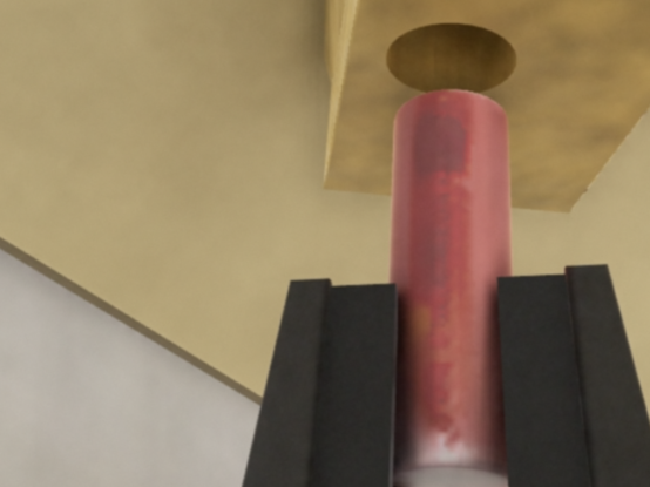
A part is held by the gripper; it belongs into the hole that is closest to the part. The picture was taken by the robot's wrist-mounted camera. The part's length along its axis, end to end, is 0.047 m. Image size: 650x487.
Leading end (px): (450, 115)
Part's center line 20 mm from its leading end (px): (451, 253)
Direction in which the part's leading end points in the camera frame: [0.04, -0.86, 0.51]
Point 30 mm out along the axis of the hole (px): (446, 275)
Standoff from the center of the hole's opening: 7 mm
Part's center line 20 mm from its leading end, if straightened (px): (447, 258)
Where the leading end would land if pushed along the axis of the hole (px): (451, 68)

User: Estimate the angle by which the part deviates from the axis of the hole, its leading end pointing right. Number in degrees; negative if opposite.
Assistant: -1

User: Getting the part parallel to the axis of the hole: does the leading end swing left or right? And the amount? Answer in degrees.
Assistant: Right, 1°

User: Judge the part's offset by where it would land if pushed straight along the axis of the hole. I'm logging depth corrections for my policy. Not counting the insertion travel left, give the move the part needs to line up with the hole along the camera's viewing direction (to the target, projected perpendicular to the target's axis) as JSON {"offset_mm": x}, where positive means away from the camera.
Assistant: {"offset_mm": -2}
